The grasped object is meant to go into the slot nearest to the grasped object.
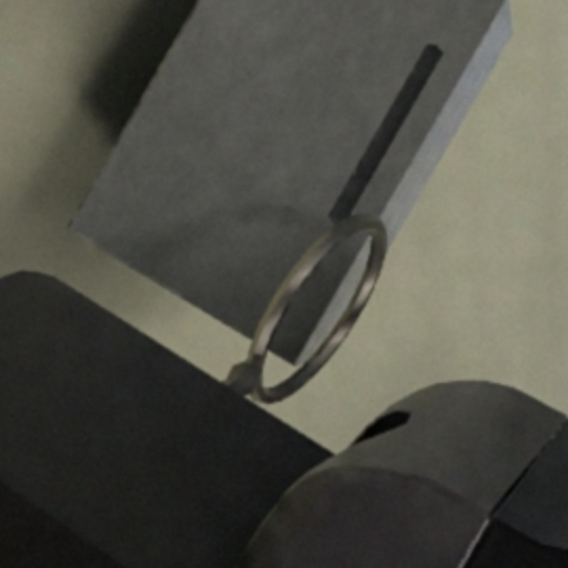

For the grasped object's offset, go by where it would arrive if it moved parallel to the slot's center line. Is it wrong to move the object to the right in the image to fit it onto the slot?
No
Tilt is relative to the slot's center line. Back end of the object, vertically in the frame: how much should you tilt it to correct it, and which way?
14°, up
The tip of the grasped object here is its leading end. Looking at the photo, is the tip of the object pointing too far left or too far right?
It's pointing too far right.
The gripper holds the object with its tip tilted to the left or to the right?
The tip is tilted to the right.
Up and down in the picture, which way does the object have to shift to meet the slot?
Up
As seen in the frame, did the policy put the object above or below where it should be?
Below
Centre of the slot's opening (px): (385, 134)
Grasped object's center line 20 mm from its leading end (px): (287, 325)
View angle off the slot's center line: 10 deg
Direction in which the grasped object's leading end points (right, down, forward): [0.45, -0.19, 0.87]
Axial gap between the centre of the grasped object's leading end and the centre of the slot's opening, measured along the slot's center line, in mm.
Can't tell exactly from nearly end-on: about 0 to 10 mm. A look from the side would help.
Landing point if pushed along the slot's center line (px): (373, 283)
